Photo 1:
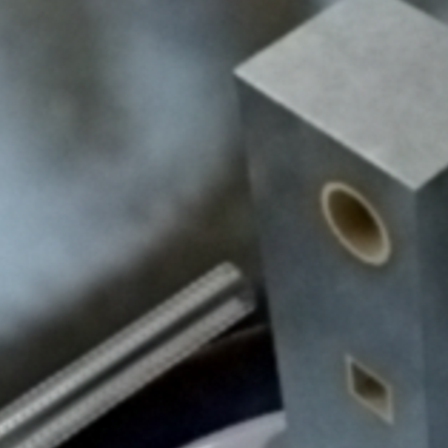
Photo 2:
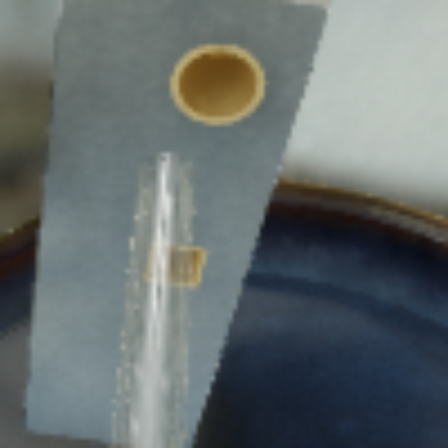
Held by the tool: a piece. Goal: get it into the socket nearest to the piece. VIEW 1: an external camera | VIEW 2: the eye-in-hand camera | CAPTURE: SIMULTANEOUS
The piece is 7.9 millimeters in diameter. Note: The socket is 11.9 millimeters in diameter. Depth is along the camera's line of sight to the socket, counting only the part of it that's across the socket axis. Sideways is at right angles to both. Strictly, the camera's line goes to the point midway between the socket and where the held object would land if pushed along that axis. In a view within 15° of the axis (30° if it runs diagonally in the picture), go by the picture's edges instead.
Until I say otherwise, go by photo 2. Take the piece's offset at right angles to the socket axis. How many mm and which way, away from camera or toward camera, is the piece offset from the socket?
2.7 mm away from the camera.
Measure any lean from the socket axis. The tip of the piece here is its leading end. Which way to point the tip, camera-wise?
Toward the camera.
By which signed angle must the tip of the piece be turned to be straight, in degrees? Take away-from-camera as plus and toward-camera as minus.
-4°
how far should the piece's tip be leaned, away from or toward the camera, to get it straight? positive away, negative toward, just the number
-4°
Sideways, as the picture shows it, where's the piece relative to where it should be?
Too far left
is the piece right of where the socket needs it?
no
